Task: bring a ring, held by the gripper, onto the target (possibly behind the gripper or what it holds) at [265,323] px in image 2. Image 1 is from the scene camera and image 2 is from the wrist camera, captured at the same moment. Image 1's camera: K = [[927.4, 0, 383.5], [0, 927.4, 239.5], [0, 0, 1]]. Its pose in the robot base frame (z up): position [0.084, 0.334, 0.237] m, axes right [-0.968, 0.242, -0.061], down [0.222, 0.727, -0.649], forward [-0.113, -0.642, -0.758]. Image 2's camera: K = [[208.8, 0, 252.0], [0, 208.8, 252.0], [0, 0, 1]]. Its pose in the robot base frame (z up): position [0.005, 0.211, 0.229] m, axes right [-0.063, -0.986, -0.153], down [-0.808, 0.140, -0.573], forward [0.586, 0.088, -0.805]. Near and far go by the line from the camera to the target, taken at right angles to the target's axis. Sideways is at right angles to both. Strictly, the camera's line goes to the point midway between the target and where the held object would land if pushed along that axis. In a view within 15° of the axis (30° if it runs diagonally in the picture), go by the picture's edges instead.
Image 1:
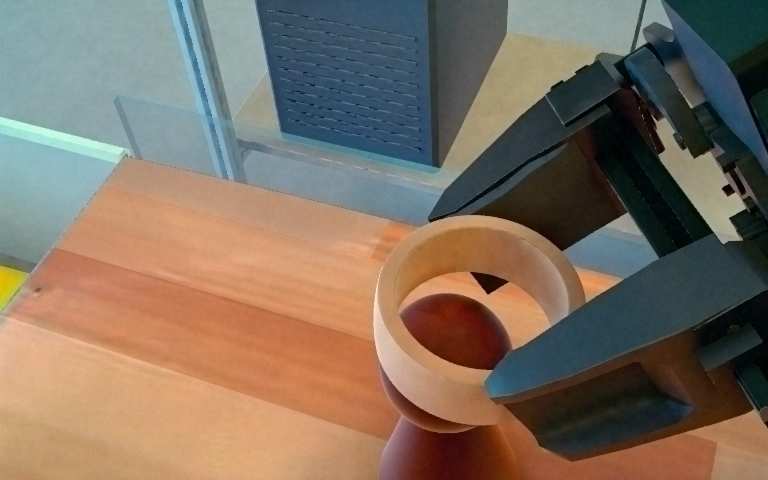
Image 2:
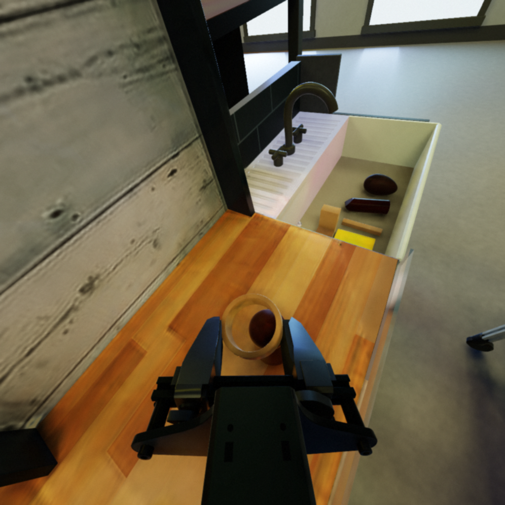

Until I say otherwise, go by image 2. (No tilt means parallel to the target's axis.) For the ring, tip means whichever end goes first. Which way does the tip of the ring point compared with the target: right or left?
Right
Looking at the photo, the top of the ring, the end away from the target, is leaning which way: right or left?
left
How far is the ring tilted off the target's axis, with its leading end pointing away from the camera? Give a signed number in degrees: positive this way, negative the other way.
4
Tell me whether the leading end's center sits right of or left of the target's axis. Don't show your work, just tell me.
Left
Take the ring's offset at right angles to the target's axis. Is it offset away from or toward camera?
Toward
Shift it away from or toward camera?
Away
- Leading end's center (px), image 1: [473, 337]
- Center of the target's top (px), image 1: [445, 320]
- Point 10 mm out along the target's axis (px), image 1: [445, 292]
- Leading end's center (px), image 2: [254, 327]
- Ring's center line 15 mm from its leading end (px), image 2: [250, 323]
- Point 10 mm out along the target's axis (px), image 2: [264, 318]
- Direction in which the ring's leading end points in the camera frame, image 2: [0.20, 0.49, 0.85]
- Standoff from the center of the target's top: 4 mm
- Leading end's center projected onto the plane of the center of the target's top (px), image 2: [255, 329]
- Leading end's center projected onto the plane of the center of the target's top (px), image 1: [472, 346]
